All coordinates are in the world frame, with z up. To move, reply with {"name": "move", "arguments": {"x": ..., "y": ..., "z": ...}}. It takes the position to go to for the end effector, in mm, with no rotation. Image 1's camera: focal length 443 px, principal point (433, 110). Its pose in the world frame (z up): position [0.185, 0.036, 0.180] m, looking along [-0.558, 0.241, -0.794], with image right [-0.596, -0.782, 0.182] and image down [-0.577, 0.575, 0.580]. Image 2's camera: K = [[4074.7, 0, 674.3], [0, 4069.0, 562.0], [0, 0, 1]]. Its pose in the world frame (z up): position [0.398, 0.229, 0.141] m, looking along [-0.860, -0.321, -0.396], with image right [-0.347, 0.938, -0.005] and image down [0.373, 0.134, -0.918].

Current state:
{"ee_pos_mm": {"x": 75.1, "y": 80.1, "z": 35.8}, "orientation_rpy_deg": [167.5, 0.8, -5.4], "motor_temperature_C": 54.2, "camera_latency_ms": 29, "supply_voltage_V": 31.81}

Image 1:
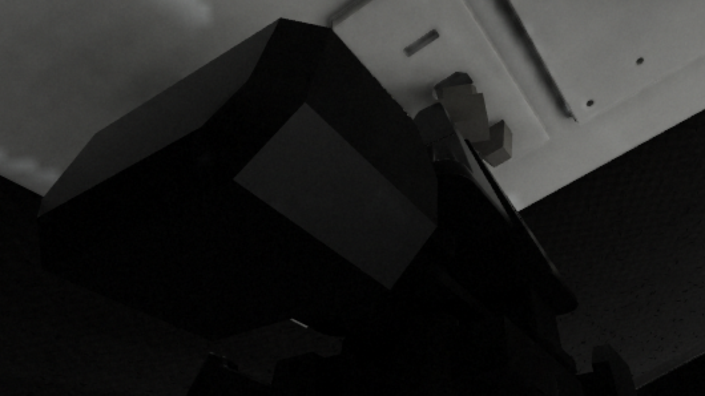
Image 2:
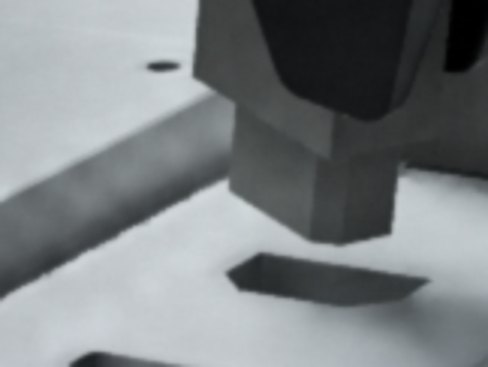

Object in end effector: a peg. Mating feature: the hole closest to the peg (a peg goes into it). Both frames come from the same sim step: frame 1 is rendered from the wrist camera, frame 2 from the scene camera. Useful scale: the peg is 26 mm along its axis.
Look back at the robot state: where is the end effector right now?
{"x": 75.1, "y": 80.1, "z": 35.8}

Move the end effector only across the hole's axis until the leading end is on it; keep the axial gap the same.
{"name": "move", "arguments": {"x": 75.7, "y": 81.8, "z": 35.8}}
